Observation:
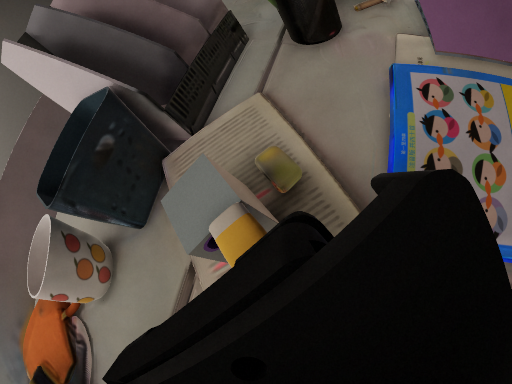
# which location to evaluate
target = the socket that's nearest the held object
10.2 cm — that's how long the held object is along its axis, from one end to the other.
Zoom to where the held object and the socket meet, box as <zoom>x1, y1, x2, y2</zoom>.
<zoom>140, 140, 290, 290</zoom>
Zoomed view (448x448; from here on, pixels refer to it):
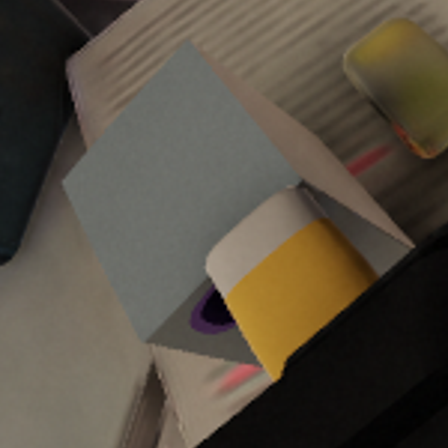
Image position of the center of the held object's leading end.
[252, 224]
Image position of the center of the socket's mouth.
[260, 275]
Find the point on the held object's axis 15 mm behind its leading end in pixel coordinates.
[294, 284]
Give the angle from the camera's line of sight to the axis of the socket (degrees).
58.7
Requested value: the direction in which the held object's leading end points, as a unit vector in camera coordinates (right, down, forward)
[-0.57, -0.71, 0.40]
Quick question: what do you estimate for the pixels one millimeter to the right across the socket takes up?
4.5
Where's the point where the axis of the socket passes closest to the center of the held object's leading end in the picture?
[263, 280]
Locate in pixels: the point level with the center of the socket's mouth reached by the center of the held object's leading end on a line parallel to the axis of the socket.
[249, 220]
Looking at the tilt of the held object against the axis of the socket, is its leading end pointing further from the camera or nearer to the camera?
Nearer
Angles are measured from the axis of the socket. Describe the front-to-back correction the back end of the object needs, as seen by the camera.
Leaning toward the camera
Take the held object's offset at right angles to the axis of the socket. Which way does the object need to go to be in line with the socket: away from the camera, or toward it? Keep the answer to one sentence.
It needs to go away from the camera.
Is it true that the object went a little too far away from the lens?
No
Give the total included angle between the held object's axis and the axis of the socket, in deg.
11.2
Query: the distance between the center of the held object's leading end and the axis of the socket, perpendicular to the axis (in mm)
20.3
